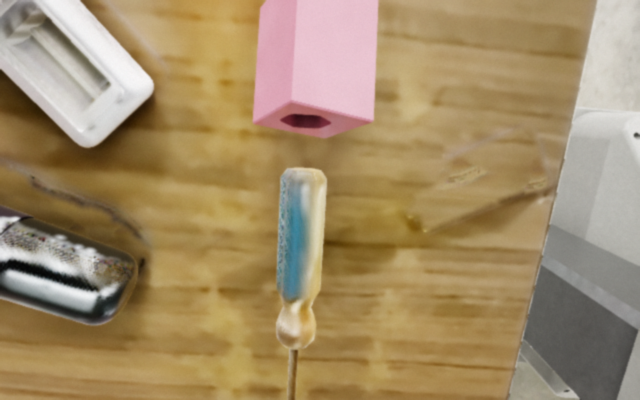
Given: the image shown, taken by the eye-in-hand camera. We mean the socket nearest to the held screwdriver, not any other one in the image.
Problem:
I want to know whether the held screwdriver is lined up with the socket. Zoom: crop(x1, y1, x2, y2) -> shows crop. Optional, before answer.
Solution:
crop(170, 20, 460, 310)
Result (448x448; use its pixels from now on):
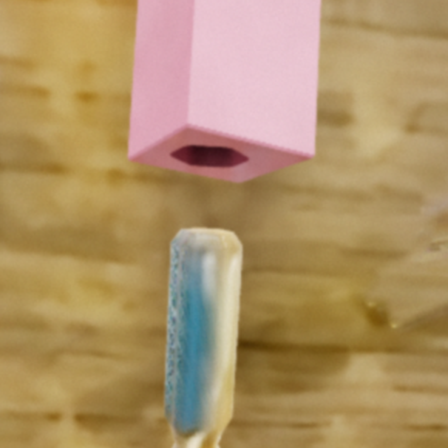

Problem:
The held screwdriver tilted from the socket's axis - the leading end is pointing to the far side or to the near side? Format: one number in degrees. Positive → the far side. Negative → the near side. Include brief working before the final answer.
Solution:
If it were straight, the held screwdriver would be seen about 81° from end-on
It's seen about 96° from end-on
Its rear end leans 96 - 81 = 15° to the far side, so its leading end points to the near side
Final answer: -15

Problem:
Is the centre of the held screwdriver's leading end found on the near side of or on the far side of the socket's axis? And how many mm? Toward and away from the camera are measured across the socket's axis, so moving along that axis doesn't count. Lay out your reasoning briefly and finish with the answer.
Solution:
Leading end at (207, 228), socket at (209, 157)
Gap along the axis ≈ 15.1 mm
Pushed straight in, it lands at (211, 151)
Its miss has a component of 6.0 px to the near side
Scale that way ≈ 1.48 px/mm
Offset = 6.0 / 1.48 = 4.1 mm
Final answer: 4.1 mm to the near side

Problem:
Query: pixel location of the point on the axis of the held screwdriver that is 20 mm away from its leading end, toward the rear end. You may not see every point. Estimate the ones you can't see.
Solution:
(202, 329)

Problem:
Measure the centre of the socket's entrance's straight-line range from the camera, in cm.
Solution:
12.1 cm

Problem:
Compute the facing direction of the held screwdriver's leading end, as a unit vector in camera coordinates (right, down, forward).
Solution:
[0.06, -0.98, -0.18]

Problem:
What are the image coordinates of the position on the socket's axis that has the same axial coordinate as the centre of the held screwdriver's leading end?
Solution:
(205, 231)

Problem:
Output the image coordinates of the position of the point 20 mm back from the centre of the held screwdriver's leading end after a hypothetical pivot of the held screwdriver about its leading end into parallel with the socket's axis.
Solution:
(201, 333)

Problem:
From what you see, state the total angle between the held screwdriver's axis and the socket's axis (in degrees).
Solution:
15
